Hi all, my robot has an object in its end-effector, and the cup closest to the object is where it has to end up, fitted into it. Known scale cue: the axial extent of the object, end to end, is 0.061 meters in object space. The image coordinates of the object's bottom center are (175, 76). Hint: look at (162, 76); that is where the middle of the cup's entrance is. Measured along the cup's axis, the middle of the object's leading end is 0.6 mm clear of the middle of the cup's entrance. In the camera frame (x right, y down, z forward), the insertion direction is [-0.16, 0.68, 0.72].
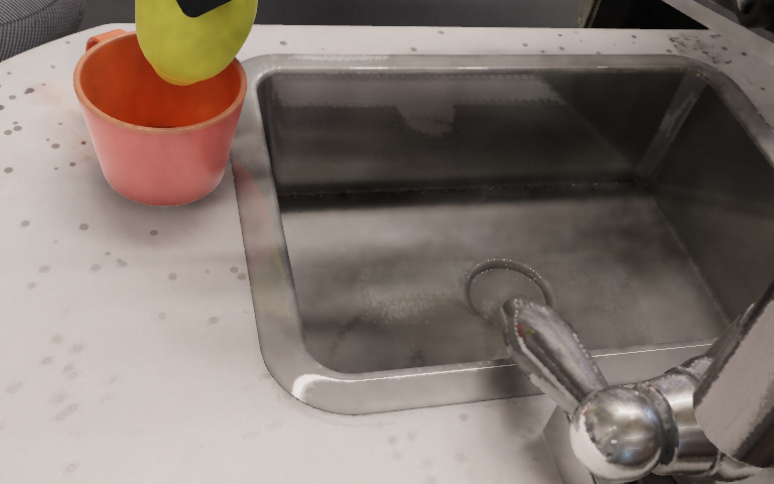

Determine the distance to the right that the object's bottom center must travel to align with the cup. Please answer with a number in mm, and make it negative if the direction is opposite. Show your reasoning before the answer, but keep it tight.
Bottom at (175, 76), cup at (162, 76)
Gap along the axis ≈ 0.6 mm
Pushed straight in, it lands at (175, 77)
Its miss has a component of 13.5 px to the right
Scale that way ≈ 2.99 px/mm
Offset = 13.5 / 2.99 = 4.5 mm
Answer: -4.5
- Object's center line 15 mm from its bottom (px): (184, 41)
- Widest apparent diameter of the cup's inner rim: 161 px
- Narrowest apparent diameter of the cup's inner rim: 95 px
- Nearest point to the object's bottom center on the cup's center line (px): (162, 75)
